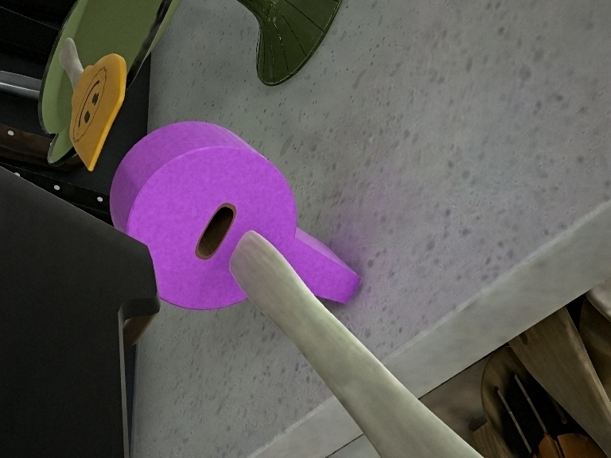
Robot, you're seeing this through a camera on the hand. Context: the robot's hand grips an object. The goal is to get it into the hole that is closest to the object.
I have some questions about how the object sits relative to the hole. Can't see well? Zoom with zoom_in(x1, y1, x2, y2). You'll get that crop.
zoom_in(160, 170, 360, 370)
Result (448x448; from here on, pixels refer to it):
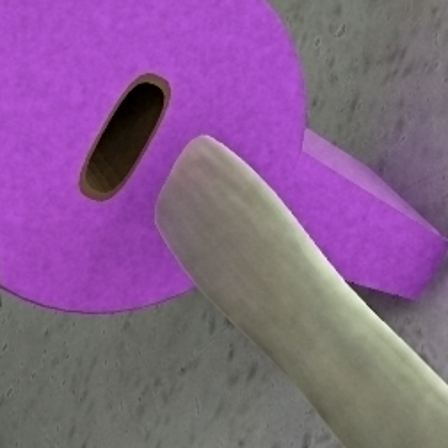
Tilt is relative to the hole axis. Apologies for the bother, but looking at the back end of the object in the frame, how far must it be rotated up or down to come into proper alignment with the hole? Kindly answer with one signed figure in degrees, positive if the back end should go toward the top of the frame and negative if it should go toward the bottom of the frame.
-6°
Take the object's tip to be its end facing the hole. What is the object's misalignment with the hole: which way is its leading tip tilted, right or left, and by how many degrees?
Right, 3 degrees
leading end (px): (179, 175)
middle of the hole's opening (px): (124, 137)
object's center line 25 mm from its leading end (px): (217, 220)
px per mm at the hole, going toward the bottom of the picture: 5.0
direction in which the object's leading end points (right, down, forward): [-0.33, -0.27, 0.91]
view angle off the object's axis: 22°
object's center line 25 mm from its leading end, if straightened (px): (227, 233)
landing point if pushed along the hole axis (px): (148, 136)
